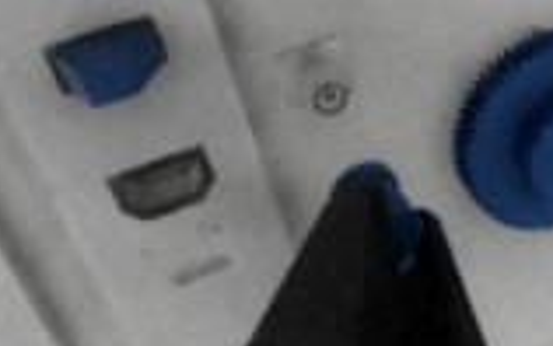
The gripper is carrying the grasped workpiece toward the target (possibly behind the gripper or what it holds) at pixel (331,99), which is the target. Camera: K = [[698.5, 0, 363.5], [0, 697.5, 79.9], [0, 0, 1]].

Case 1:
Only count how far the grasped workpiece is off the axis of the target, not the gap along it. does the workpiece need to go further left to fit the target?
no
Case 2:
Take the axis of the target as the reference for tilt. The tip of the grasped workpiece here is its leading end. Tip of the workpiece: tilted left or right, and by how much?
Left by 5°
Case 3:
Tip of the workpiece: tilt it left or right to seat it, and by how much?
Right by 5°
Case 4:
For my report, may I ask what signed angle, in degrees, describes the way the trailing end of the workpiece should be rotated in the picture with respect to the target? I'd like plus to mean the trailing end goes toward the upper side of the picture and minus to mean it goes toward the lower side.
+10°
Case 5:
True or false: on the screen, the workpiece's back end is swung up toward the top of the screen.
False
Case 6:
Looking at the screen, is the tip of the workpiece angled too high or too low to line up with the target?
Too high
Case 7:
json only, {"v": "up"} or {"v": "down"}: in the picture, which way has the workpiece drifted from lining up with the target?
{"v": "down"}
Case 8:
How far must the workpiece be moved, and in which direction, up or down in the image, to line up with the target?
7.7 mm up
